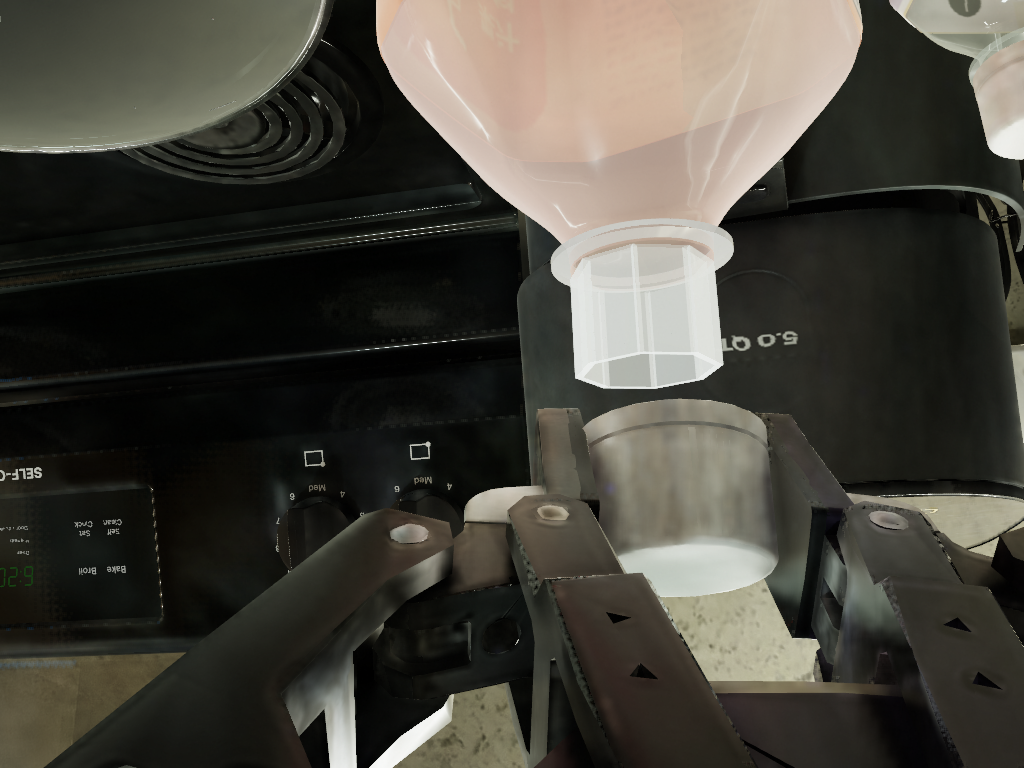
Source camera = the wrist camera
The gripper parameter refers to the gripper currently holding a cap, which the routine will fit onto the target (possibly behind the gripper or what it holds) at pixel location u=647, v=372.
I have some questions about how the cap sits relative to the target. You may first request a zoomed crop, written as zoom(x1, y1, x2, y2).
zoom(510, 300, 860, 650)
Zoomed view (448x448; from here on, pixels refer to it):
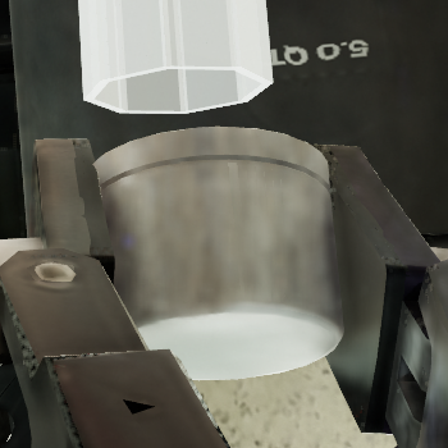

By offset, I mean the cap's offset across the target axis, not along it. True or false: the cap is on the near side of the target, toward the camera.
True

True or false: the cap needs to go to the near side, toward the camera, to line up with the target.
False

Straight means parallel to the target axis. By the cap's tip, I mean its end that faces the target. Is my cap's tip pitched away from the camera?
Yes.

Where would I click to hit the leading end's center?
(203, 176)

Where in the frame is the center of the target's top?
(175, 92)

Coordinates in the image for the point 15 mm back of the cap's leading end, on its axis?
(212, 284)

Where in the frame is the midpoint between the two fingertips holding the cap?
(188, 208)

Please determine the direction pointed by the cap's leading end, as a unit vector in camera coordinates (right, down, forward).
[0.00, -0.88, 0.48]

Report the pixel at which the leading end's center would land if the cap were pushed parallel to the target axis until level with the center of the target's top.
(195, 74)

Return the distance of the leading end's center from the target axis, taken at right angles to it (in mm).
9 mm
